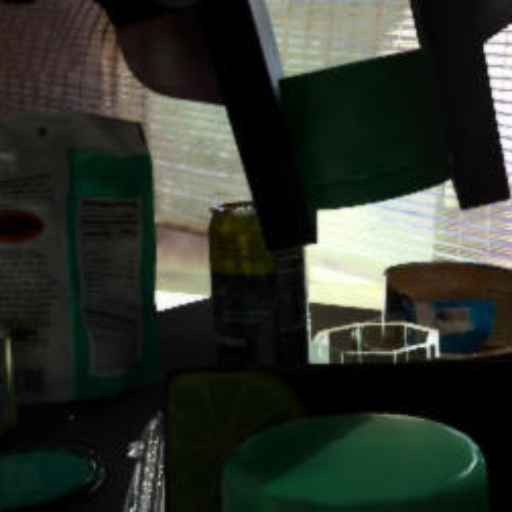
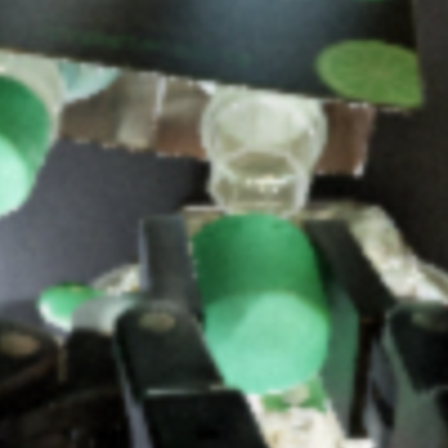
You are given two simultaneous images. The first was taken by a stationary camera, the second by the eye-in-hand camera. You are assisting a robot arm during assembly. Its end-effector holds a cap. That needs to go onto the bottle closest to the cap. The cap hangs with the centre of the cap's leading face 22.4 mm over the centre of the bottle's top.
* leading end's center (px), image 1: x=377, y=190
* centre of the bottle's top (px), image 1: x=375, y=337
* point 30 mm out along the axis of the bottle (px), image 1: x=367, y=141
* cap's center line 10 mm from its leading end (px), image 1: x=363, y=127
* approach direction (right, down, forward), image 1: [0.04, 1.00, 0.08]
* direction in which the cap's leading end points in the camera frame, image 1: [0.21, 0.97, 0.13]
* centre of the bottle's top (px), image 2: x=258, y=185
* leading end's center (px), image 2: x=245, y=267
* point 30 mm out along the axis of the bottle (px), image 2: x=251, y=289
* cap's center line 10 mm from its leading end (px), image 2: x=252, y=304
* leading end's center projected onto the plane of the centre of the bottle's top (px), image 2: x=252, y=192
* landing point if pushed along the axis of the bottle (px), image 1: x=383, y=334

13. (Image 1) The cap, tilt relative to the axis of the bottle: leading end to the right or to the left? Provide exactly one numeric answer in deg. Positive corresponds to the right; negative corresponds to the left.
10

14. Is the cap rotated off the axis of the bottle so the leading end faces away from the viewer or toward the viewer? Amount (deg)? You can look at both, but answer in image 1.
away, 3°

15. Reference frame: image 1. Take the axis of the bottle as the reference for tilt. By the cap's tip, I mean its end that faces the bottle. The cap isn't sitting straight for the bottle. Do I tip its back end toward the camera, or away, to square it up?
Away

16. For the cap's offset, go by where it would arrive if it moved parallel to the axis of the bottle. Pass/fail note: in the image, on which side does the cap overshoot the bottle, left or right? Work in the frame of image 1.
Right

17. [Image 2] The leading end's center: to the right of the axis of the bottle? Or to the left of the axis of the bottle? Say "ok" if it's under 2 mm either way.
ok

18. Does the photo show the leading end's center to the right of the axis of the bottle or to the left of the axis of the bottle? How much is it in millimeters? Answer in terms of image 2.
left, 1.3 mm
